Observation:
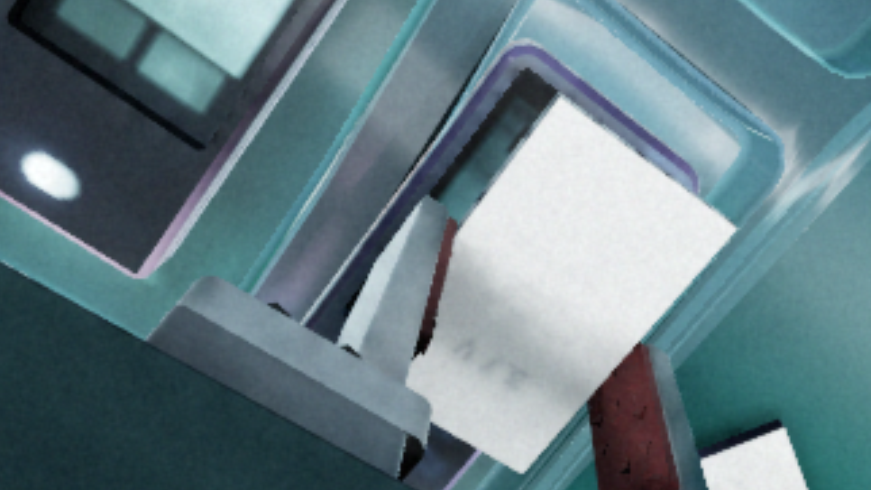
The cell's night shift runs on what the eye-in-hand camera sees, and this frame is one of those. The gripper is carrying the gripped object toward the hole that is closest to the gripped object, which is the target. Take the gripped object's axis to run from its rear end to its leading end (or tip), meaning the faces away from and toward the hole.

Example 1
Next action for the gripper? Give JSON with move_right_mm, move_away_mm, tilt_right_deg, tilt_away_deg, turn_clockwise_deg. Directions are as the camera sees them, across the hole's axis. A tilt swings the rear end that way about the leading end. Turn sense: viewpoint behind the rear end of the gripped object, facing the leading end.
{"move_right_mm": -5.1, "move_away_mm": -1.3, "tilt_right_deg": 0, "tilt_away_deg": -3, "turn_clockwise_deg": 1}
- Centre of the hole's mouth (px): (508,251)
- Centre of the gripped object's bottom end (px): (537,293)
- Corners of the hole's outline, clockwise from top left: (524,62), (685,187), (494,414), (336,314)
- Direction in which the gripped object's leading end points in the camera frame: [-0.06, -0.36, 0.93]
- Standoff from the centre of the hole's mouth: 21.6 mm
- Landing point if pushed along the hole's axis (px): (532,254)
